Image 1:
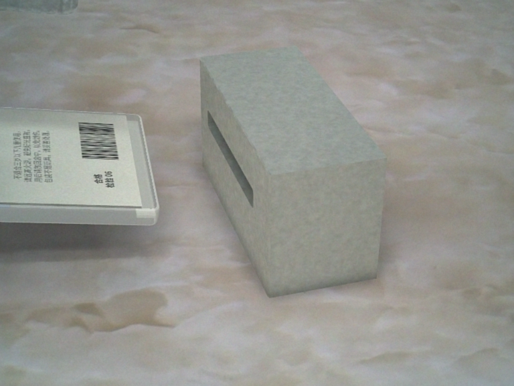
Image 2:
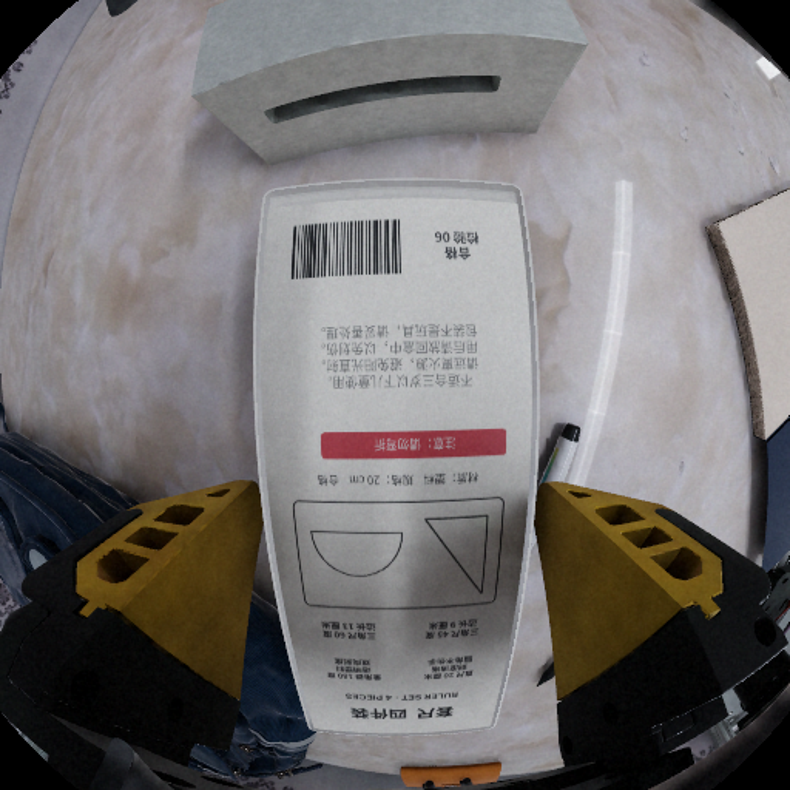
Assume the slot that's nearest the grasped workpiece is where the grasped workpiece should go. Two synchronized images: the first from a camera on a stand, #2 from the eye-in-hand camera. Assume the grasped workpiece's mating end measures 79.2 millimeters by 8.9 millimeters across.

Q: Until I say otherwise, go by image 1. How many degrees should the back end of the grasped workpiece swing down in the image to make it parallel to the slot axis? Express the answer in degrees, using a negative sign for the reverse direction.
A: 10

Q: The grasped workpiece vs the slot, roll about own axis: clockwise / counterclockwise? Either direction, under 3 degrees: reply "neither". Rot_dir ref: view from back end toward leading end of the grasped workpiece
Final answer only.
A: Clockwise

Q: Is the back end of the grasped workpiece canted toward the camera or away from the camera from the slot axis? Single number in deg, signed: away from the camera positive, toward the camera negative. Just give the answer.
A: -1

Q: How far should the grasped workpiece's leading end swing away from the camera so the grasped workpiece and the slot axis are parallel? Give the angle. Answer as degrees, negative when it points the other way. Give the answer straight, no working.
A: -1

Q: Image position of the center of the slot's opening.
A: (228, 156)

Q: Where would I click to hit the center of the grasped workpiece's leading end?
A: (150, 166)

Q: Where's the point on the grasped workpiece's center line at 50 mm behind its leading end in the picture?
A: (39, 162)

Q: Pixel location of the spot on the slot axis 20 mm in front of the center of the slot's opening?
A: (187, 162)

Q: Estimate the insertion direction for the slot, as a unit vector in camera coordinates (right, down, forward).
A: [0.96, -0.15, 0.25]

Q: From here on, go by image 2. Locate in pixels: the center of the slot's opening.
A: (380, 91)

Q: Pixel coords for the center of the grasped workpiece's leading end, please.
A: (393, 183)

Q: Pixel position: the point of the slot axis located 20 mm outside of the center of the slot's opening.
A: (387, 136)

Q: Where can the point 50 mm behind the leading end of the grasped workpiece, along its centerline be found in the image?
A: (395, 344)

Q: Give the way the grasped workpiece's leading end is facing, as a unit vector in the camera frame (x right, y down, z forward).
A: [-0.01, -1.00, -0.04]

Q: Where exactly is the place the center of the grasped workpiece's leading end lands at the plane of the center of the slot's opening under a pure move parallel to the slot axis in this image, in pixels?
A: (380, 91)

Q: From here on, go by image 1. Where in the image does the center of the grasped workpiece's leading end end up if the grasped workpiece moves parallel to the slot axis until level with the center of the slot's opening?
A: (228, 155)
